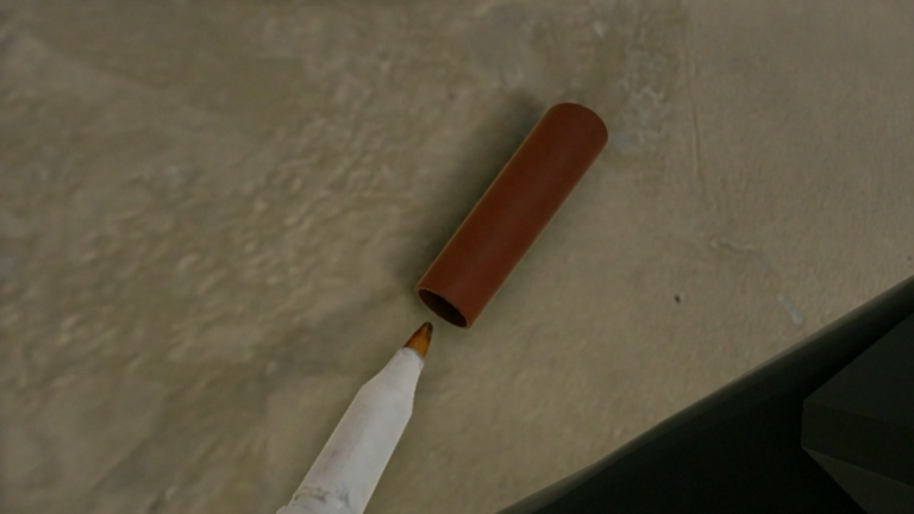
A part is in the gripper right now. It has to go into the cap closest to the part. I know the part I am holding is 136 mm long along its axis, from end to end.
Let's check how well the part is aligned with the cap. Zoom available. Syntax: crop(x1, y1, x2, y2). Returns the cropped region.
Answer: crop(260, 250, 480, 470)
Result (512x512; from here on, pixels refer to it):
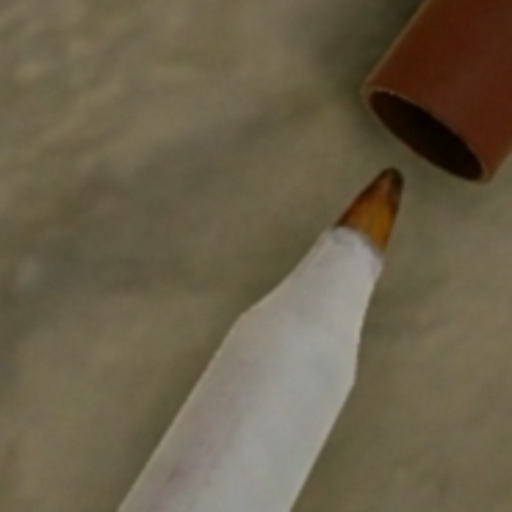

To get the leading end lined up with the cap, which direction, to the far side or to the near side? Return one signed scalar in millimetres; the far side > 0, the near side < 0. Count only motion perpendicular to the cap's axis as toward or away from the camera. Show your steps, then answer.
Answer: Leading end at (395, 172), cap at (425, 135)
Gap along the axis ≈ 3.7 mm
Pushed straight in, it lands at (428, 128)
Its miss has a component of 7.5 px to the near side
Scale that way ≈ 4.26 px/mm
Offset = 7.5 / 4.26 = 1.8 mm
Answer: 1.8

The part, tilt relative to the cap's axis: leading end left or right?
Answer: Left

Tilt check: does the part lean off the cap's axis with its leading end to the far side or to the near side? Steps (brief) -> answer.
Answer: If it were straight, the part would be seen about 75° from end-on
It's seen about 51° from end-on
Its tail end leans 75 - 51 = 24° to the near side, so its leading end points to the far side
Answer: Far side

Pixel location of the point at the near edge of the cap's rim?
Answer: (438, 119)

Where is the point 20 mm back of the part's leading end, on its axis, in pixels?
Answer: (263, 407)

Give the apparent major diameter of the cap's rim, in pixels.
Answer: 138 px

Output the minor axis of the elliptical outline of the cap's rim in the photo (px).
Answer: 39 px

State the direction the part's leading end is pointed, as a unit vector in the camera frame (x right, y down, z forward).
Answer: [0.36, -0.62, 0.70]

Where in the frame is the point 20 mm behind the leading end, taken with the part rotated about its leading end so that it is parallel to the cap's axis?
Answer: (207, 423)
